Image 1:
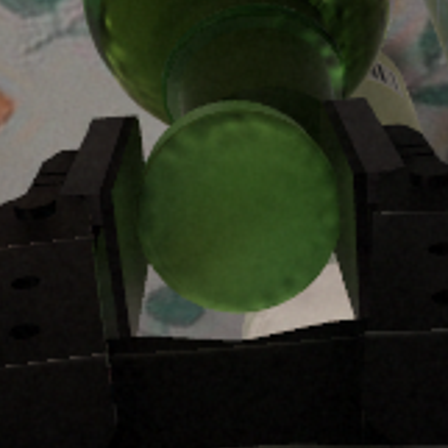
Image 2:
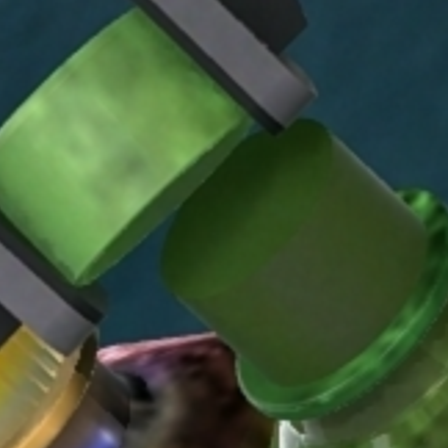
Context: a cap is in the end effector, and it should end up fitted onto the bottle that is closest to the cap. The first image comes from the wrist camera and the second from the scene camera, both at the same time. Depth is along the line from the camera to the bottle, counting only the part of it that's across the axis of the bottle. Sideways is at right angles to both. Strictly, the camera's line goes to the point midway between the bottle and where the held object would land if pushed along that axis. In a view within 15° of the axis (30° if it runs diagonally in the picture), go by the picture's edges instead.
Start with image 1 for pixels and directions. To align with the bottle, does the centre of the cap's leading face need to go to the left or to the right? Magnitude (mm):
right, 5.4 mm

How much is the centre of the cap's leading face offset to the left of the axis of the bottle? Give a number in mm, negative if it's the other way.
5.4

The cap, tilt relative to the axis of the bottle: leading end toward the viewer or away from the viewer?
away

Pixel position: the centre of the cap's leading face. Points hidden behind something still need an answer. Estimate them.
(235, 195)

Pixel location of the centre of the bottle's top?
(264, 153)

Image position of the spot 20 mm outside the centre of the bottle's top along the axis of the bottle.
(277, 240)

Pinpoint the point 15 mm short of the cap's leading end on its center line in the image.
(238, 211)

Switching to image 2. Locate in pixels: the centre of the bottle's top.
(245, 207)

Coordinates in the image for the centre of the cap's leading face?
(167, 201)

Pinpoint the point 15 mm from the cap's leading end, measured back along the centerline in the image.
(77, 106)

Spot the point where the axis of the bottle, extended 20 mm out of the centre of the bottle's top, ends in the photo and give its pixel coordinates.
(130, 101)

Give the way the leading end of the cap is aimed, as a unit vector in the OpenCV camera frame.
[0.69, 0.72, -0.06]

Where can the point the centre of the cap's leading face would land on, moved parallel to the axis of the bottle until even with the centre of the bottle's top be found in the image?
(214, 244)

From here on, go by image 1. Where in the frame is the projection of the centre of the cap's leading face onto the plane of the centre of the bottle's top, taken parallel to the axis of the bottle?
(231, 161)

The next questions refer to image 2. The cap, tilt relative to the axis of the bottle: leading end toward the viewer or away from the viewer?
toward

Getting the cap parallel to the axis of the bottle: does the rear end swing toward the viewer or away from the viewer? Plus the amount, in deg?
toward, 33 deg
